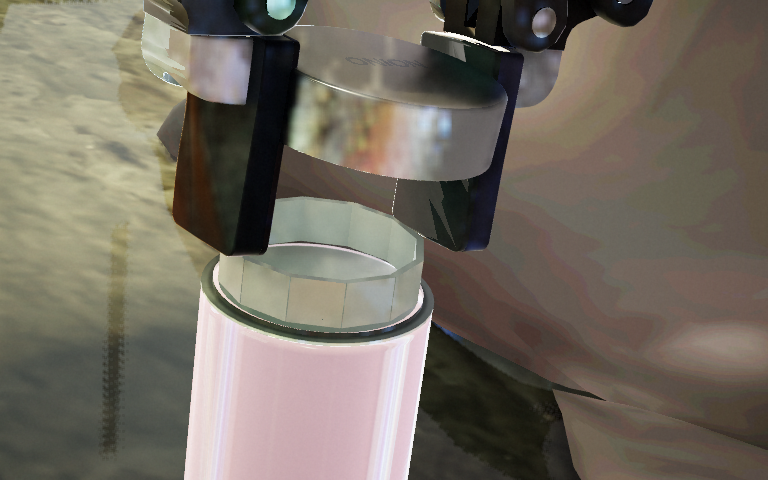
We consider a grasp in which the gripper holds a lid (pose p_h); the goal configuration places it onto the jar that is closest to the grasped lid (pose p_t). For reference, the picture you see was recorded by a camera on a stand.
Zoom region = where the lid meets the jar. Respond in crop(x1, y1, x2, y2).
crop(130, 0, 590, 460)
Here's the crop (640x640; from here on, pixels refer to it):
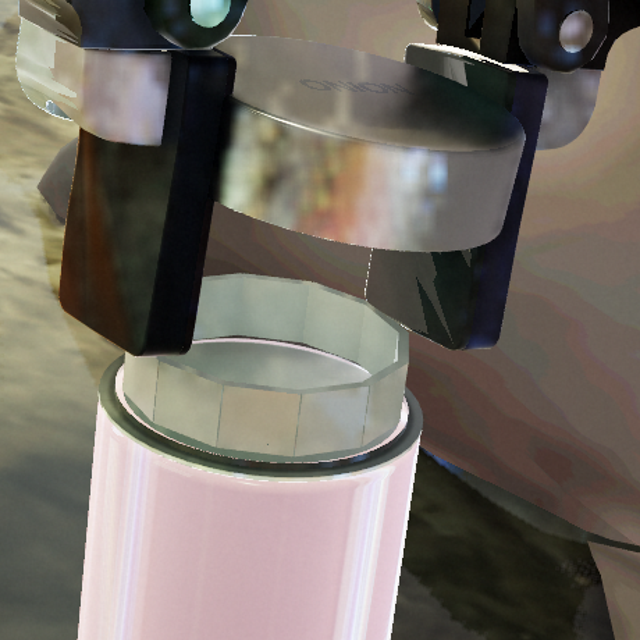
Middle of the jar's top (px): [270, 330]
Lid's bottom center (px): [331, 186]
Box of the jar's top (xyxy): [128, 274, 410, 392]
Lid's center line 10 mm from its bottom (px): [349, 110]
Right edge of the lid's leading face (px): [501, 224]
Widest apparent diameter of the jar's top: 283 px
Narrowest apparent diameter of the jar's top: 115 px
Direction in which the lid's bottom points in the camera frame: [-0.22, 0.91, 0.34]
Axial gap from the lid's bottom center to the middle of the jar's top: 24 mm
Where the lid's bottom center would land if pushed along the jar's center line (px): [309, 361]
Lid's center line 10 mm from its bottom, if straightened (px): [341, 110]
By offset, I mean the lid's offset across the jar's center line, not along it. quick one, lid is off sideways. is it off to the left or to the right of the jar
to the right
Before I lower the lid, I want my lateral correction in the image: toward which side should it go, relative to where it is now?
The left.
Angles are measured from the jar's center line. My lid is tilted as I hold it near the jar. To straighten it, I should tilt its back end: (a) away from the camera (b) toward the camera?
b
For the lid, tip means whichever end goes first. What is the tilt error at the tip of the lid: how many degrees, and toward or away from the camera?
4° toward the camera
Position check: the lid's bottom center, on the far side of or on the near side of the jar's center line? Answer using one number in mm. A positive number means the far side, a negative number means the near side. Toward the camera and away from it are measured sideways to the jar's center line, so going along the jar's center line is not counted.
-8
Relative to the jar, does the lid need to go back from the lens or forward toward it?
Back from the lens, 8 mm.
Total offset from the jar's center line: 10 mm
